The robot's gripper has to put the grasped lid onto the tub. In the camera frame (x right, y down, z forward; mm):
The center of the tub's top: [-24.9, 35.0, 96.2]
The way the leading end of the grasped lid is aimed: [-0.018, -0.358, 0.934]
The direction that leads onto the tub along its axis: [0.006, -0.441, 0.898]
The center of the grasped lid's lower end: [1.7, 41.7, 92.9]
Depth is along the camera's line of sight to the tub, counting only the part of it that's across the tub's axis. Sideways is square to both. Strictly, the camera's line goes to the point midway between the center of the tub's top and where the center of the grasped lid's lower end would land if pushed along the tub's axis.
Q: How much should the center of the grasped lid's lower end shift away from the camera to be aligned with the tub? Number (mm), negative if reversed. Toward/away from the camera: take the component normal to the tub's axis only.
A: -0.4
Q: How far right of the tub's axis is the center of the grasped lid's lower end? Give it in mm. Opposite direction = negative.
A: +27.0
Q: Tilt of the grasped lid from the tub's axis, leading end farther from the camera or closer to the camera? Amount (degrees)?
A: Farther, 5°
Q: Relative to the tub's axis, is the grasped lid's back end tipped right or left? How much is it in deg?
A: Right, 1°
